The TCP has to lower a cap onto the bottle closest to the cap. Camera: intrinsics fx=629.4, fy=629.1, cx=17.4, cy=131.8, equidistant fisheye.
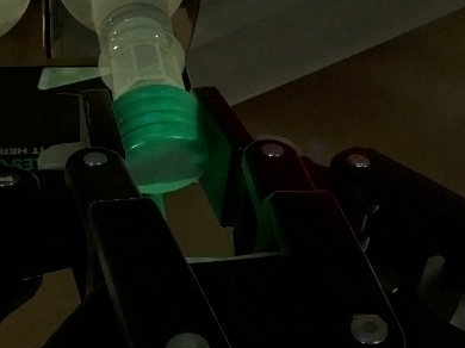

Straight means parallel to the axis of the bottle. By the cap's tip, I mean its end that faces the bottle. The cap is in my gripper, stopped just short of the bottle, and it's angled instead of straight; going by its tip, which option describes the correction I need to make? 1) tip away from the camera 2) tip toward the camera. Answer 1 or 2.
1
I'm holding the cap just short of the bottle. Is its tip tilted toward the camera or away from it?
Toward the camera.
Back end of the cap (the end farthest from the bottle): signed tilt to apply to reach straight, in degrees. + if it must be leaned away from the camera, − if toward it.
-7°
